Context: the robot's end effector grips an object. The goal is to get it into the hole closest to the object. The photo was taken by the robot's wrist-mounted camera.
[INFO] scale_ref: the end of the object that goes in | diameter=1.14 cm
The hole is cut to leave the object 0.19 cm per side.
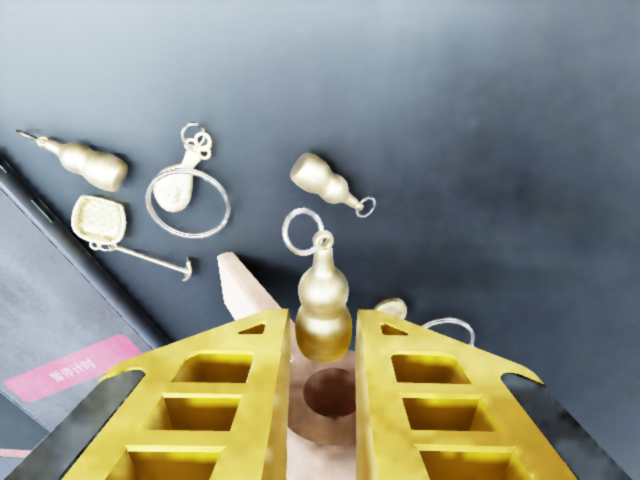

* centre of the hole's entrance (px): (333, 391)
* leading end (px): (323, 347)
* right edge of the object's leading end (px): (349, 347)
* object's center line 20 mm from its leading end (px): (323, 265)
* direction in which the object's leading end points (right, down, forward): [0.01, 0.87, 0.50]
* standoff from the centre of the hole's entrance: 22 mm
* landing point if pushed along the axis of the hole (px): (323, 417)
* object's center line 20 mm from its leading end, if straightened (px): (323, 267)

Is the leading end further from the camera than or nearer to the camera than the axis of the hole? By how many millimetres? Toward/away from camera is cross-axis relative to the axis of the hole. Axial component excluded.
8 mm nearer

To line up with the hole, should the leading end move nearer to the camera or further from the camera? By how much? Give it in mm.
8 mm further
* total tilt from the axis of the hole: 1.4°
